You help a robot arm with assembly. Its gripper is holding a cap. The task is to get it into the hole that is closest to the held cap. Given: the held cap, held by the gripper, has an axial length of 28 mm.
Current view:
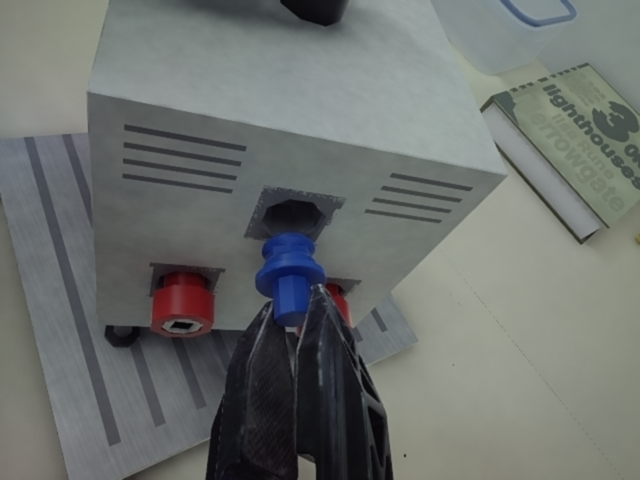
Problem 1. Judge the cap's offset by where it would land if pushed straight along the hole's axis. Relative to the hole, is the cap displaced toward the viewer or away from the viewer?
Away from the viewer
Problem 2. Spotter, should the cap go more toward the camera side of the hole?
Yes
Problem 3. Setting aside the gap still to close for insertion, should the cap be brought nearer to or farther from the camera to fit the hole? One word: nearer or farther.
nearer
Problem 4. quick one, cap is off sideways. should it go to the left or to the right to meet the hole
to the right
